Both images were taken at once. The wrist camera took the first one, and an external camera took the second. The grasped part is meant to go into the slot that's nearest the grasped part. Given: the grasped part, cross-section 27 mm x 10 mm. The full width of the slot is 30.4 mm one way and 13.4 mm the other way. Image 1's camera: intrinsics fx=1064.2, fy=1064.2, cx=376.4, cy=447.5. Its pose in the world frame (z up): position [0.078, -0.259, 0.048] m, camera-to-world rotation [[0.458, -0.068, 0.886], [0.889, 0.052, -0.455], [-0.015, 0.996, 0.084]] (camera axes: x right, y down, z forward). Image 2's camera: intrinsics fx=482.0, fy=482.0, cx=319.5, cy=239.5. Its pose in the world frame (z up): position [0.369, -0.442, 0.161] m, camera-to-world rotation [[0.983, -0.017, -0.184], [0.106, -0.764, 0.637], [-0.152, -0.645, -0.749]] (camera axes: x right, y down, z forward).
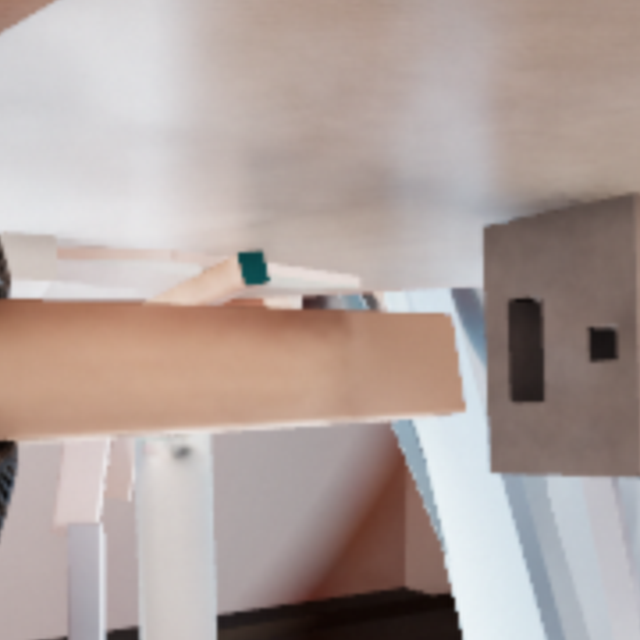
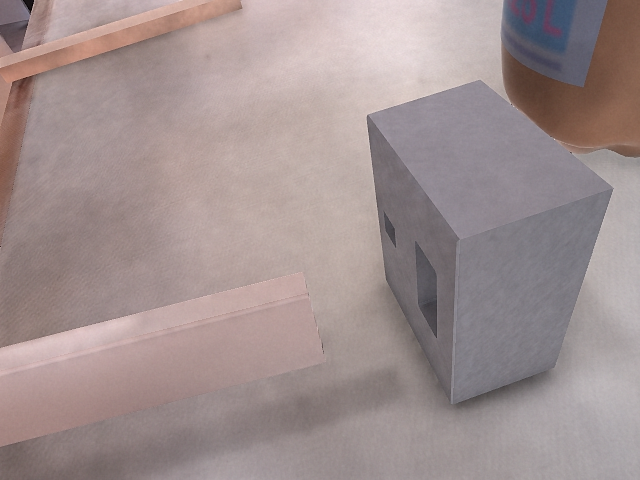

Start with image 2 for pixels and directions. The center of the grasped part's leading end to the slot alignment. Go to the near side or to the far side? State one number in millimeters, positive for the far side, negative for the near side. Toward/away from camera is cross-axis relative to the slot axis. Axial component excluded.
3.7

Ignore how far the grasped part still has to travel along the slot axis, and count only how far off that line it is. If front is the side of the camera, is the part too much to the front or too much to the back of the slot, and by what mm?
Too much to the front, 3.7 mm.

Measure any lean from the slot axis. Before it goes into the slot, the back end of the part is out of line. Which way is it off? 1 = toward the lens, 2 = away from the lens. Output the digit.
2

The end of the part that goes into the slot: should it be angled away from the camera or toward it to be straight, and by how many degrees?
Away from the camera, 2°

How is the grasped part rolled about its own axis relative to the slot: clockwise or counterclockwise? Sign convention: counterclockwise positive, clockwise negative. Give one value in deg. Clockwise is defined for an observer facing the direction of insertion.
7

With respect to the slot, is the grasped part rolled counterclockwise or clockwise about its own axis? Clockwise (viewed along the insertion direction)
counterclockwise

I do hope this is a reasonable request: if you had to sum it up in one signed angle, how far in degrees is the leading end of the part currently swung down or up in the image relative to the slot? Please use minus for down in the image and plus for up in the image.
-5°
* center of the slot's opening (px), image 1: [525, 350]
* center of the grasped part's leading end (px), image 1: [445, 365]
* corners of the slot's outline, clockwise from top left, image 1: [507, 300], [542, 295], [545, 402], [510, 403]
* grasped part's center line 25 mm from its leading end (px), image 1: [380, 366]
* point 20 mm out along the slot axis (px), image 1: [477, 349]
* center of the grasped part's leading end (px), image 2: [314, 318]
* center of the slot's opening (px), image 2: [426, 291]
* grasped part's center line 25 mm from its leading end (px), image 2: [225, 341]
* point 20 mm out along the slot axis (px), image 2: [360, 314]
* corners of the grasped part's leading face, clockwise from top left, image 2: [302, 270], [320, 337], [326, 363], [308, 295]
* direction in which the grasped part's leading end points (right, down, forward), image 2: [0.97, -0.24, 0.03]
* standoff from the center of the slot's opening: 32.5 mm
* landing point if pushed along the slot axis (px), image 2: [425, 280]
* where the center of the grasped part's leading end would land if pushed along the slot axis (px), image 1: [526, 366]
